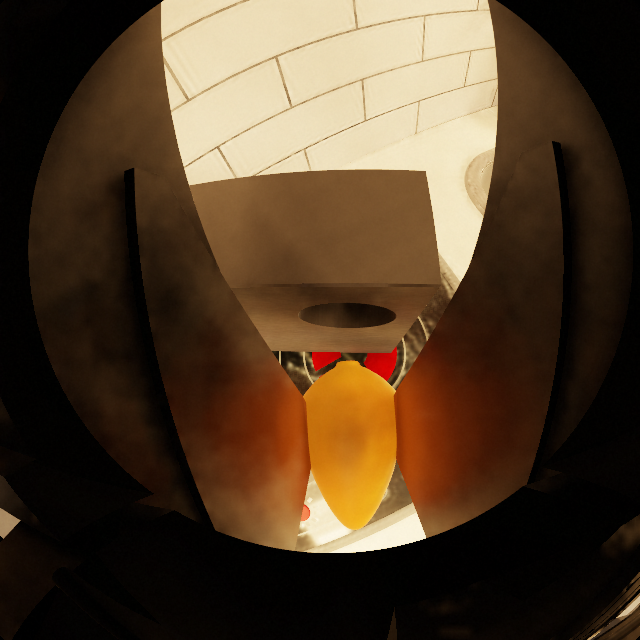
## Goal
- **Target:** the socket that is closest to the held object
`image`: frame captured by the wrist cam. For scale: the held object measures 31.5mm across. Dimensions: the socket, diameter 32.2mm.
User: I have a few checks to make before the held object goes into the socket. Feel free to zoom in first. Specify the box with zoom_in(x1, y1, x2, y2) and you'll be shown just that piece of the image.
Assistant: zoom_in(170, 240, 510, 580)
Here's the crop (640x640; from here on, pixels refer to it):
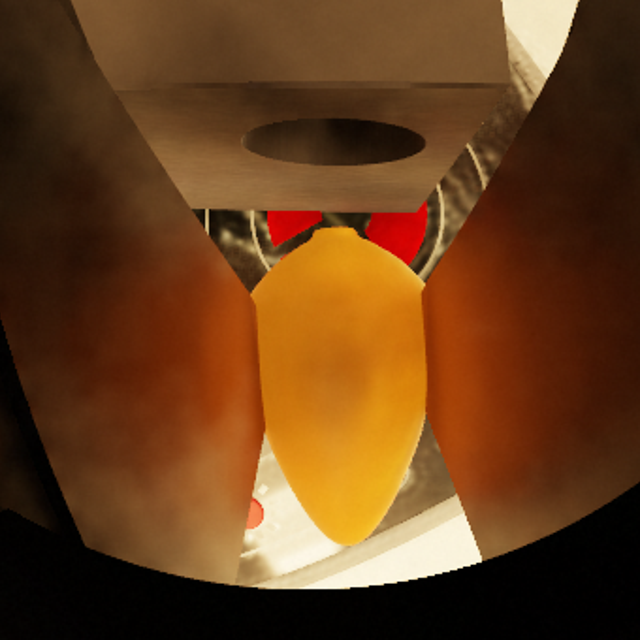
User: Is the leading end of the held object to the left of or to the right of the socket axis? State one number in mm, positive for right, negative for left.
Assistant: 0
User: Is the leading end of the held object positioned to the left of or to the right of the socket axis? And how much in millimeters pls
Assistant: 0 mm
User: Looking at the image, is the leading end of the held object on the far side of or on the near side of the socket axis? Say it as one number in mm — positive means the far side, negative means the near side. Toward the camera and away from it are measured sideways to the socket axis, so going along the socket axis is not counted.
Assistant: +2
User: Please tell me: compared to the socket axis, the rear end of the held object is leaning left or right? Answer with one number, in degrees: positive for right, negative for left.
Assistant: +5.3
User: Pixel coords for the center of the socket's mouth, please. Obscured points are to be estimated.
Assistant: [333, 145]
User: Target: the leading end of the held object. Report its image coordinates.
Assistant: [333, 227]
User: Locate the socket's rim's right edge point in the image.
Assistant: [425, 147]
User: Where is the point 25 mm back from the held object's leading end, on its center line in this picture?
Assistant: [342, 372]
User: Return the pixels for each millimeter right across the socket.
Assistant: 5.7
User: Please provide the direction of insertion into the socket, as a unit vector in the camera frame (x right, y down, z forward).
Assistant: [0.04, -0.97, 0.24]
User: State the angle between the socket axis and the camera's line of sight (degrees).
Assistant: 75.5
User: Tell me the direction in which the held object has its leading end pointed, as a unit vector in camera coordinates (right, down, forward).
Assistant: [-0.05, -0.97, 0.25]
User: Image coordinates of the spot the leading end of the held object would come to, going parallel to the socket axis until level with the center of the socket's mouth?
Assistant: [335, 148]
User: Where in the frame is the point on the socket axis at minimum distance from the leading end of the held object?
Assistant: [331, 226]
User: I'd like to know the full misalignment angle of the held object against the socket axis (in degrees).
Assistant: 5.3
